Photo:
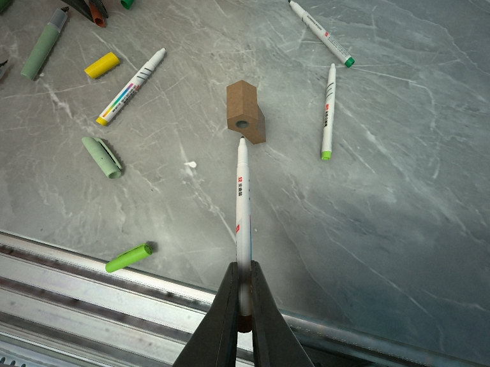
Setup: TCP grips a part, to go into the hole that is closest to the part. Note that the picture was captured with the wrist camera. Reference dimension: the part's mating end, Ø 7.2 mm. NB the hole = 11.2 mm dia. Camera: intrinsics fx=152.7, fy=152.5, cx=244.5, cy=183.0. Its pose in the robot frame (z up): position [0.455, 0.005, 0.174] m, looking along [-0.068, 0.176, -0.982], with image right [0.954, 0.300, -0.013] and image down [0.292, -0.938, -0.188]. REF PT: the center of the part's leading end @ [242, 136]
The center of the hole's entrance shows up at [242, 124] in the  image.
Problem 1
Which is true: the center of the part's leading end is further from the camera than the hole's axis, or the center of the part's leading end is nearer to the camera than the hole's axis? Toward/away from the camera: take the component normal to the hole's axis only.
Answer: Nearer
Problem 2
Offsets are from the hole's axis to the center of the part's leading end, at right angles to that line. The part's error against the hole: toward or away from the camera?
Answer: Toward
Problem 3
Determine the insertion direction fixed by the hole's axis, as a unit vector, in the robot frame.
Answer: [-0.33, 0.95, 0.00]
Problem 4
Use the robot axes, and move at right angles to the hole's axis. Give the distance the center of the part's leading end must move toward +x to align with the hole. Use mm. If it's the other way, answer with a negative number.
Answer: -0.2
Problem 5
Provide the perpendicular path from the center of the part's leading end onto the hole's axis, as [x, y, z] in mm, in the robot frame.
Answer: [-0.2, -0.1, -2.8]
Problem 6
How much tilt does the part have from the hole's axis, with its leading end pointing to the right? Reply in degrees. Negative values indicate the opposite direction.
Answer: 0.8
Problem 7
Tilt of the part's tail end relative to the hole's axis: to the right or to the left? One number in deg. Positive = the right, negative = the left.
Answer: -0.8
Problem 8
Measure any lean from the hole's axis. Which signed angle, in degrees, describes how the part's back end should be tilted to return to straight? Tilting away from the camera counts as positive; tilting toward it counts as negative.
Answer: +12.9°
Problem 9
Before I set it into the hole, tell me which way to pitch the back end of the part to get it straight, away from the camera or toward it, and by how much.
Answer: Away from the camera by 12.9°
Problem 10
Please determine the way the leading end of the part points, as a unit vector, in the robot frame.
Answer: [-0.31, 0.92, -0.22]
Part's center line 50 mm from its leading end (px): [243, 188]
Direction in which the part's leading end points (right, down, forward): [-0.01, -0.92, 0.40]
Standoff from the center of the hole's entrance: 13.1 mm
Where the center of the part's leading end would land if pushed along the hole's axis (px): [242, 122]
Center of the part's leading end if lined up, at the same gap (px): [242, 137]
